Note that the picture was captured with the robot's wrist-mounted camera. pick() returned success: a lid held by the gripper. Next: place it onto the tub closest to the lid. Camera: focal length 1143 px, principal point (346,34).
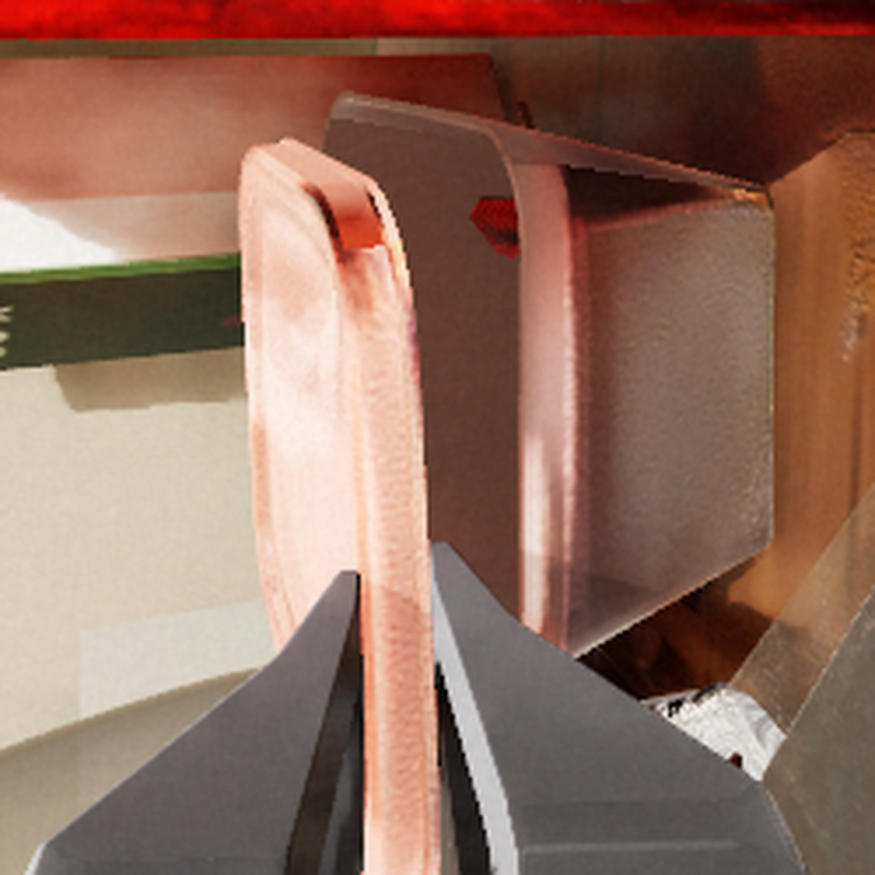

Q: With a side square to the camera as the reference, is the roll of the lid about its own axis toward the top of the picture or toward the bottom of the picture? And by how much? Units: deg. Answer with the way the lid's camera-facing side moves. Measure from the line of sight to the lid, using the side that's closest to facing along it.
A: down, 21°
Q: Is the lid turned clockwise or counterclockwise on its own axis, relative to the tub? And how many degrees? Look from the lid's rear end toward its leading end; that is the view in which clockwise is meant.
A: counterclockwise, 1°
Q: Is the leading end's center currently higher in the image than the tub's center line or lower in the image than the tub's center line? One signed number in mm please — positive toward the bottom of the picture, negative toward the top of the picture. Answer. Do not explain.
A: +15.9
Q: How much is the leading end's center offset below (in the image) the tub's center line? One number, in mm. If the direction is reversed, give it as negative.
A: +15.9
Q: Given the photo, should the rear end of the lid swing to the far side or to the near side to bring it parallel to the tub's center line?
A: near side
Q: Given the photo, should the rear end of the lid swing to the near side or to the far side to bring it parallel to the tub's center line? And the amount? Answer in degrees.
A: near side, 7°
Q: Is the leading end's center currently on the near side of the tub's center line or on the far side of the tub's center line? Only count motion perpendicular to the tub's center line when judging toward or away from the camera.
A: near side
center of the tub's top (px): (401,350)
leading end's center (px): (338,447)
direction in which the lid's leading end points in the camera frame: [0.97, -0.05, 0.23]
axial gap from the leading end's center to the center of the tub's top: 17.5 mm
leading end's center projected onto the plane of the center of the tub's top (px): (428,435)
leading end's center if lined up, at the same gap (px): (315,359)
